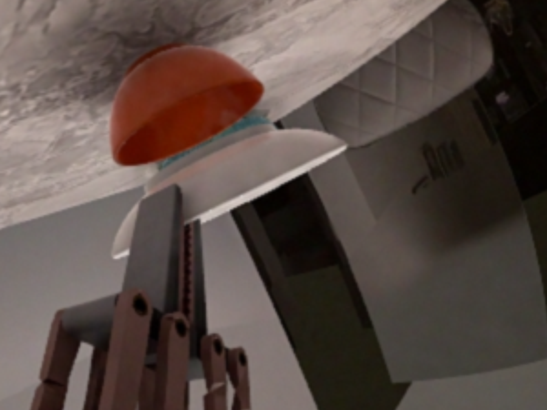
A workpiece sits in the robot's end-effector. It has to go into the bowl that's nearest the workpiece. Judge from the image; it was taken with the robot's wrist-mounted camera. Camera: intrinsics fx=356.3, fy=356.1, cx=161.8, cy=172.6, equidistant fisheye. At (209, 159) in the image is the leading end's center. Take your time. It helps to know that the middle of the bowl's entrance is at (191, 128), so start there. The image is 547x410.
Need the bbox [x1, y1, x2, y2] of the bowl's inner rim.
[117, 83, 260, 164]
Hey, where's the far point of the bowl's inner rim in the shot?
(199, 143)
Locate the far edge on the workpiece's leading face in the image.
(214, 168)
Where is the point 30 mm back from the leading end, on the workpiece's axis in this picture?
(231, 203)
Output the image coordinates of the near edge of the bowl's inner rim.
(178, 104)
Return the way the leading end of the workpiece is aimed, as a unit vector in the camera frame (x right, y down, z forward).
[-0.41, -0.89, 0.19]
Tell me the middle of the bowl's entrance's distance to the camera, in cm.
24.6 cm
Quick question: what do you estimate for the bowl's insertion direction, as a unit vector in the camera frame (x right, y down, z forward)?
[-0.41, -0.89, 0.19]
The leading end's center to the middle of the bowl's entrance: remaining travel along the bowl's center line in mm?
28.7 mm
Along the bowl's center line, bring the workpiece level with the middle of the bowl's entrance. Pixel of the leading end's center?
(189, 118)
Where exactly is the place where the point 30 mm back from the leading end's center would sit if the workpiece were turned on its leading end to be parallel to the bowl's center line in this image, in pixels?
(231, 203)
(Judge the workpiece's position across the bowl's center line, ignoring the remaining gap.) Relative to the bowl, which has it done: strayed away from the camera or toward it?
toward
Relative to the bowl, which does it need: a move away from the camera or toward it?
away
